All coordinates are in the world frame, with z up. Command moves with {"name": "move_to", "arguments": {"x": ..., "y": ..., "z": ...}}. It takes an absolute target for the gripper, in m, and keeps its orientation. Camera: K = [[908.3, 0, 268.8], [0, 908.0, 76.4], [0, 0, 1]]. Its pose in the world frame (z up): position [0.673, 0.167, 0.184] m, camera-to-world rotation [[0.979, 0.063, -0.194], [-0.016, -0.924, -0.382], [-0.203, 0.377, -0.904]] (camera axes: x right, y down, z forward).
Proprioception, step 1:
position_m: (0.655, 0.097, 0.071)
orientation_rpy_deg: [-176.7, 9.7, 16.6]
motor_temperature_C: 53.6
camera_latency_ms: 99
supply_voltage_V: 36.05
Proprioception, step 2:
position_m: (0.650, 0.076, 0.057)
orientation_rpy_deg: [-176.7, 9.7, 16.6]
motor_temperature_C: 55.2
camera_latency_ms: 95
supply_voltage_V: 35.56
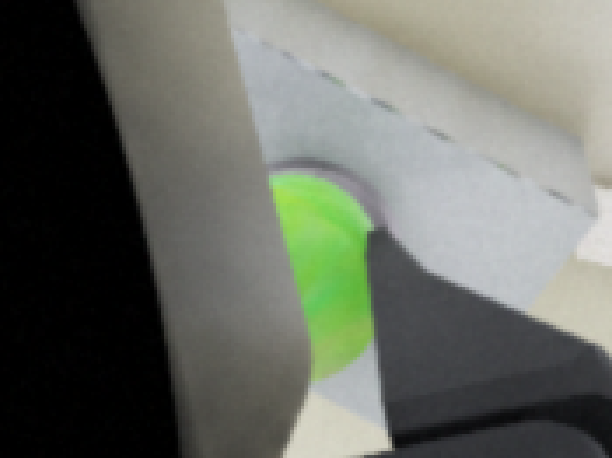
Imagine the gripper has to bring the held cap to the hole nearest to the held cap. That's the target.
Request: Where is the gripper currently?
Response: (0.650, 0.076, 0.057)

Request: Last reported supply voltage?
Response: 35.56 V

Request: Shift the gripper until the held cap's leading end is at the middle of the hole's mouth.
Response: {"name": "move_to", "arguments": {"x": 0.650, "y": 0.068, "z": 0.040}}

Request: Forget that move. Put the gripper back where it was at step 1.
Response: {"name": "move_to", "arguments": {"x": 0.655, "y": 0.097, "z": 0.071}}

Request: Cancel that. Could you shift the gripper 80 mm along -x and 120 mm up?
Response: {"name": "move_to", "arguments": {"x": 0.570, "y": 0.076, "z": 0.177}}
